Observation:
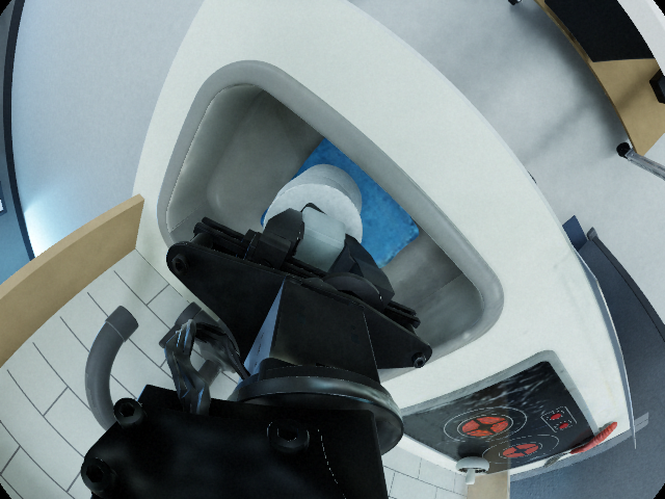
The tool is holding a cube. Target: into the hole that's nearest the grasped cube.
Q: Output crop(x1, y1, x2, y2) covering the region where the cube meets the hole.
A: crop(260, 140, 410, 290)
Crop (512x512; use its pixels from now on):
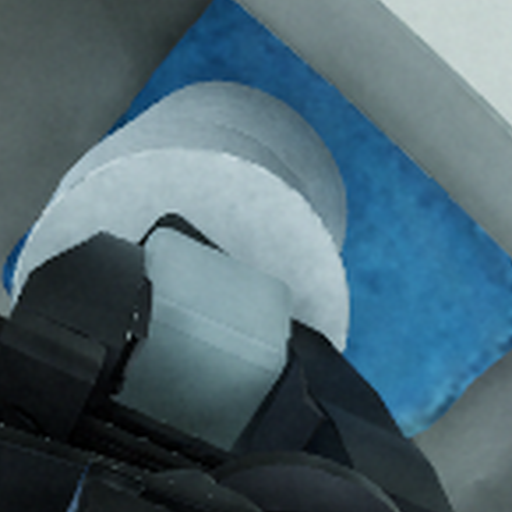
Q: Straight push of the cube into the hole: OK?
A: No. Swing the cube's rear end 6.3° right and 10.7° towards the camera, pivoting on its leading end. Turn it 14.9° clockwise, as seen from its rear end. Shift the cube 3 mm left and 2 mm away from the camera. Then slide it straight in.
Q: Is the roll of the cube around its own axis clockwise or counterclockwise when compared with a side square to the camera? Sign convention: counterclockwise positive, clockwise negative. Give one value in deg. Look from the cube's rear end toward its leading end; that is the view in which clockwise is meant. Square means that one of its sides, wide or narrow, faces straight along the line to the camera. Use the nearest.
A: -15.2
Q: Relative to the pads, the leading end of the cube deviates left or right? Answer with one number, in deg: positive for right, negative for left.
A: 0.1
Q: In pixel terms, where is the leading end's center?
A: (195, 310)
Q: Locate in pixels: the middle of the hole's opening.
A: (179, 319)
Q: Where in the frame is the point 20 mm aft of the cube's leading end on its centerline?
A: (182, 379)
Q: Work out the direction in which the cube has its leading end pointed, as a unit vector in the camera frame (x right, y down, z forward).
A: [0.05, -0.55, 0.83]
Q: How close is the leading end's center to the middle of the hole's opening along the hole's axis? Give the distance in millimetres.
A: 3 mm
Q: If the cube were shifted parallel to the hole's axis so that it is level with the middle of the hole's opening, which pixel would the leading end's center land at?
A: (195, 305)
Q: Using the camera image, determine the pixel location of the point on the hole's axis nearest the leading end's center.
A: (179, 325)
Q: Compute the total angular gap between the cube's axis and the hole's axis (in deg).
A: 12.4°
